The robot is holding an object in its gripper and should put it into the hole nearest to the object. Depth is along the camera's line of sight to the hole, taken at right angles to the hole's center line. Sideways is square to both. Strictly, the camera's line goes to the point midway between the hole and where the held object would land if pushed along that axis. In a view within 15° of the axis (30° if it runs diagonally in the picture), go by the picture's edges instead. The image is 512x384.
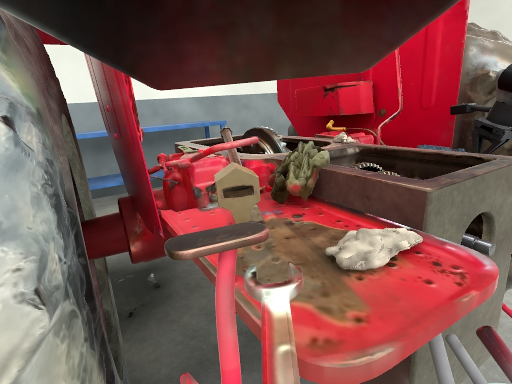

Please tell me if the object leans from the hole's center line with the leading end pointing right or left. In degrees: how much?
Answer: right, 11.2°
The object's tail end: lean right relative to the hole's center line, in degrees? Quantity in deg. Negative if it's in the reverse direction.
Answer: -11.2
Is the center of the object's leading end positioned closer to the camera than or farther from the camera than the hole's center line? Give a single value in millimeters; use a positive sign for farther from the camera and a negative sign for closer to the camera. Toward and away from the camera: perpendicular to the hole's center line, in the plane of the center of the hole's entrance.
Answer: -5
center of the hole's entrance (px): [238, 191]
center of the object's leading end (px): [272, 266]
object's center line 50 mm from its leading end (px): [276, 323]
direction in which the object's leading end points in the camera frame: [0.02, -0.30, 0.95]
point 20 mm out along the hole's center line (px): [240, 195]
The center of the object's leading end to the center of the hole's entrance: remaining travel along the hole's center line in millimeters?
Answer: Unclear from this far: roughly 197 to 237 mm. A closer look would help.
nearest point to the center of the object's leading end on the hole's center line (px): [276, 271]
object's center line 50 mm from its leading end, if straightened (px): [296, 318]
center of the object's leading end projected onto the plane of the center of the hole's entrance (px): [236, 188]
